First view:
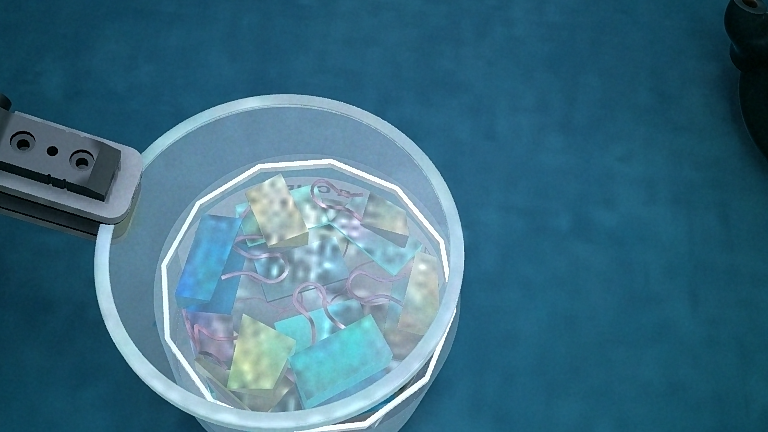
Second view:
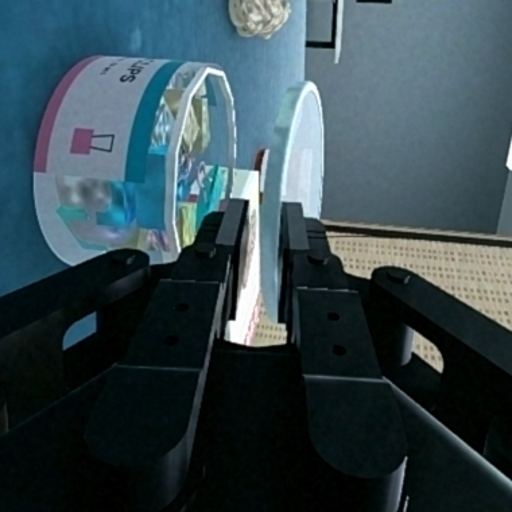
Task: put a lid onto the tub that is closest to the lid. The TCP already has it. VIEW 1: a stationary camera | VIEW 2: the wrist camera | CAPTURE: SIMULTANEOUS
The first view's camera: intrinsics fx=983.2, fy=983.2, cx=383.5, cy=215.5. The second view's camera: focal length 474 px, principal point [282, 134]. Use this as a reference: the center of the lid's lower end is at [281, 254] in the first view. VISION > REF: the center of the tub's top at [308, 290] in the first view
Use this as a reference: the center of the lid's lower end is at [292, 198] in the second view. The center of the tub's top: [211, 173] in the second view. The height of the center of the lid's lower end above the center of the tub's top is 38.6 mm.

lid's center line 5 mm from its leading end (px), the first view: [280, 246]
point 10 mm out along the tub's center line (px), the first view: [309, 278]
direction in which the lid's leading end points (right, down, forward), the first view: [-0.03, 0.46, 0.89]
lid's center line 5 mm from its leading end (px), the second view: [303, 199]
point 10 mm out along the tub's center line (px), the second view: [232, 175]
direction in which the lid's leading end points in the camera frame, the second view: [-0.97, -0.06, 0.22]
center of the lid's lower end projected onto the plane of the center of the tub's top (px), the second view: [206, 191]
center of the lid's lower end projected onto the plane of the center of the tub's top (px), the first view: [280, 301]
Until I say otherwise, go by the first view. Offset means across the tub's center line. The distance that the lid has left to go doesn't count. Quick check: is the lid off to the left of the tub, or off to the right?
It's off to the left.
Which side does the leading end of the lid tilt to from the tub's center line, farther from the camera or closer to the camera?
closer
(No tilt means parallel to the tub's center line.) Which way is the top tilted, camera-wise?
Away from the camera.
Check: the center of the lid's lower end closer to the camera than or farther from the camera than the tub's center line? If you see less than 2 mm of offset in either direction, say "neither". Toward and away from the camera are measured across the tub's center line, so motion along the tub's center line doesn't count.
closer
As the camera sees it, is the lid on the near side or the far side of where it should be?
the near side
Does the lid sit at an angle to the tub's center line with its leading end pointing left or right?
right
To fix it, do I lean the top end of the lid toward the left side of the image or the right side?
Right side
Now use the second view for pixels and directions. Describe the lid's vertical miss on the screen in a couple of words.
Too far down
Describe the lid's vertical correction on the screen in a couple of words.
Move it up
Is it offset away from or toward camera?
Toward
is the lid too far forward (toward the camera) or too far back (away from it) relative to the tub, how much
too far forward, 5.2 mm
